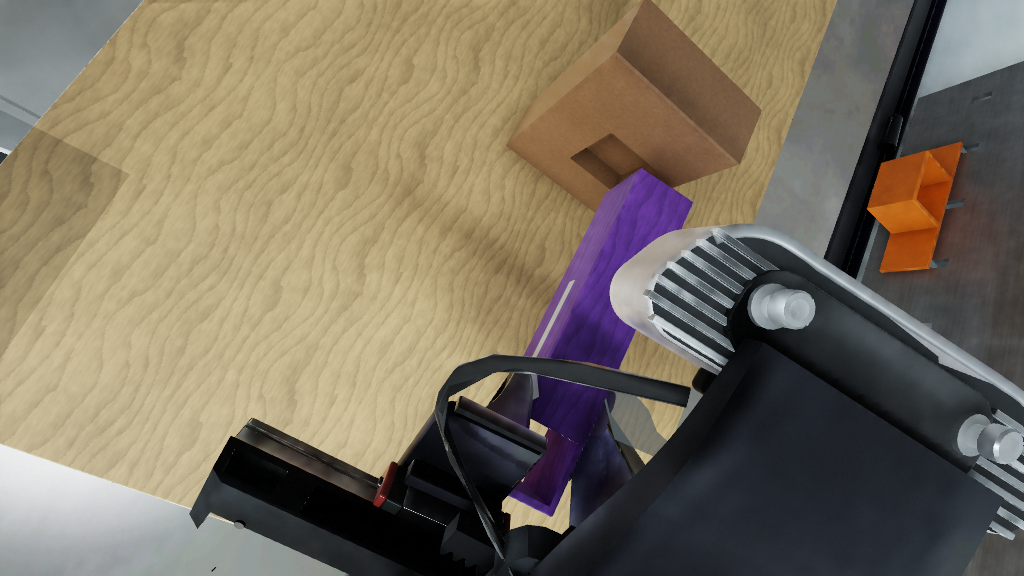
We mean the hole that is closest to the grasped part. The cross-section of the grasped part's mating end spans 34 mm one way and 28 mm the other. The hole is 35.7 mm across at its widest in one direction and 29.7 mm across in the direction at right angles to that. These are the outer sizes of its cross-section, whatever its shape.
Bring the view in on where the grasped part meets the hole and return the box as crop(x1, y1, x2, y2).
crop(480, 30, 900, 450)
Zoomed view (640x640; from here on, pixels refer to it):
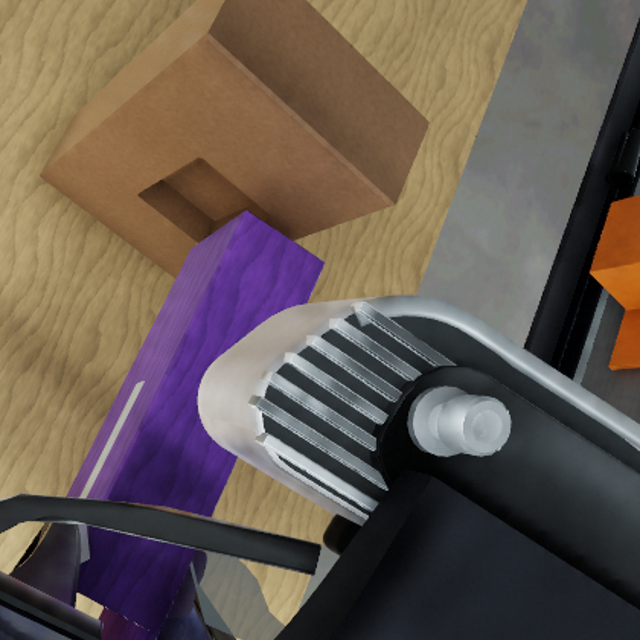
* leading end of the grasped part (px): (254, 254)
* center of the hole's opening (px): (201, 205)
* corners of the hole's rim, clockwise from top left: (136, 194), (200, 156), (273, 217), (202, 246)
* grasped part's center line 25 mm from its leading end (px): (221, 323)
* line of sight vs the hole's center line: 58°
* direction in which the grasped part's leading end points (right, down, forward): [0.46, -0.86, 0.24]
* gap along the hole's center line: 11.6 mm
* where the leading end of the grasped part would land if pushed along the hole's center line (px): (269, 223)
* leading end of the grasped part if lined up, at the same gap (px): (186, 235)
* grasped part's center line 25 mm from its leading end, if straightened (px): (222, 323)
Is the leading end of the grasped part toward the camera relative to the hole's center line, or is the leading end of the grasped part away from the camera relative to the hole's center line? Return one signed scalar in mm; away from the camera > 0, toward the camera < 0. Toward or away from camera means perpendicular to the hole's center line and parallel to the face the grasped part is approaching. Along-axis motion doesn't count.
-5.9
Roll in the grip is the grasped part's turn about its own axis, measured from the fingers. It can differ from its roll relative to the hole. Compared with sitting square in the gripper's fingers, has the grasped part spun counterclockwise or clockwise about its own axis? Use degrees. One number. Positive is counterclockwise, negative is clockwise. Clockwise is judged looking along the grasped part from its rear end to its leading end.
0
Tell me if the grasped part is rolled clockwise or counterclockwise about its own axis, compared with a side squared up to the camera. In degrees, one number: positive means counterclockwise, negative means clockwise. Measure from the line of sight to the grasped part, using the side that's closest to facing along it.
-20
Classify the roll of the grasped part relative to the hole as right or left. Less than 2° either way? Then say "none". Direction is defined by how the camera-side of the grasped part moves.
left
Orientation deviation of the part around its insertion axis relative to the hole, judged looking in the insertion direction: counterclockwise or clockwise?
counterclockwise
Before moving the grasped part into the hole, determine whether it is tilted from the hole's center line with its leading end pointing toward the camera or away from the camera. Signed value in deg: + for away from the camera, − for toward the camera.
-1
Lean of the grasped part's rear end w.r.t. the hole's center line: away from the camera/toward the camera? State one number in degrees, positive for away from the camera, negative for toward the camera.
1
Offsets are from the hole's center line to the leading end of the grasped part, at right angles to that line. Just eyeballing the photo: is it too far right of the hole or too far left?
It's too far right.
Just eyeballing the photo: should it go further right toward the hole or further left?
It should go further left.
